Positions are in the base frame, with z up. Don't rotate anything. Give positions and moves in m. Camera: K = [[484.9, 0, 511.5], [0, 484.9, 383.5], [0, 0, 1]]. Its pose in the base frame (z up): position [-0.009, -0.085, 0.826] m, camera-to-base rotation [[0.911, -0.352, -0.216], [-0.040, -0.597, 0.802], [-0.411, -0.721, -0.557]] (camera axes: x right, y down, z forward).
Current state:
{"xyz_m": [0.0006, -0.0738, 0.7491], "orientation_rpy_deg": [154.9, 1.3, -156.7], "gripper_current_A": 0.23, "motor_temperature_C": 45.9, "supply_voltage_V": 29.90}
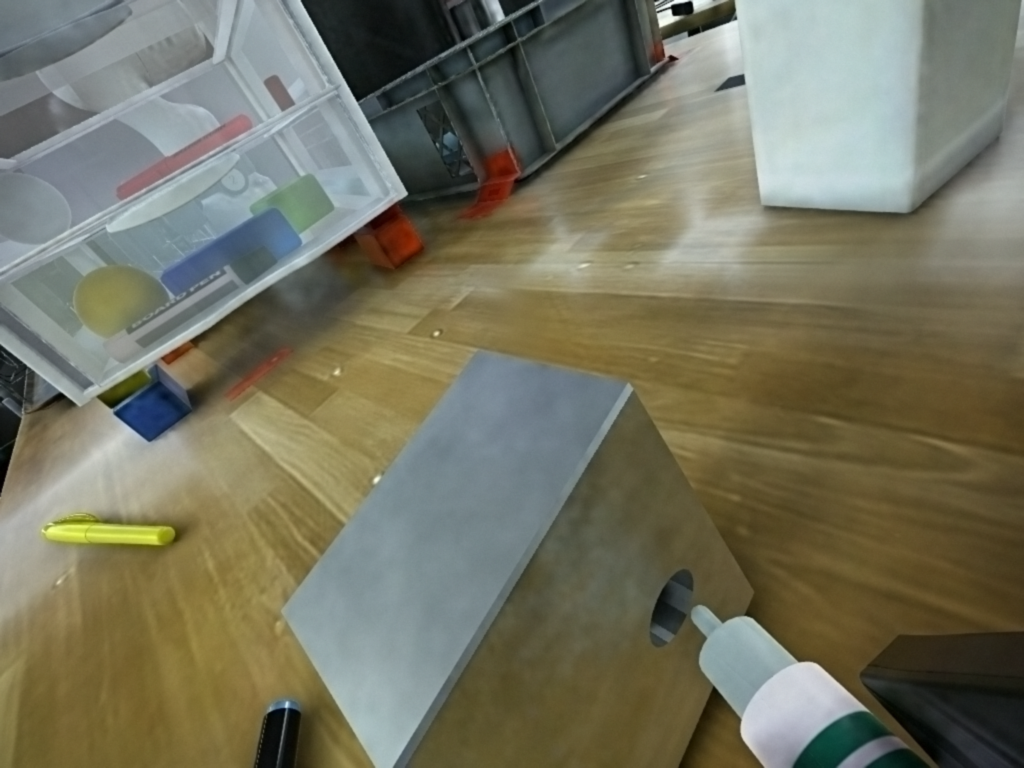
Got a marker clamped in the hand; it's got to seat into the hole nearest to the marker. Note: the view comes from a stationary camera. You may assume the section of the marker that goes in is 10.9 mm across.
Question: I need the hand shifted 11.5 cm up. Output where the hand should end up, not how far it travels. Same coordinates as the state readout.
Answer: [0.0006, -0.0738, 0.8641]
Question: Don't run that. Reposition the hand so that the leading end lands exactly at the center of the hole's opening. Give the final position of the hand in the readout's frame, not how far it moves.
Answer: [-0.0027, -0.0731, 0.7498]
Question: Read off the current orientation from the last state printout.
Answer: [154.9, 1.3, -156.7]
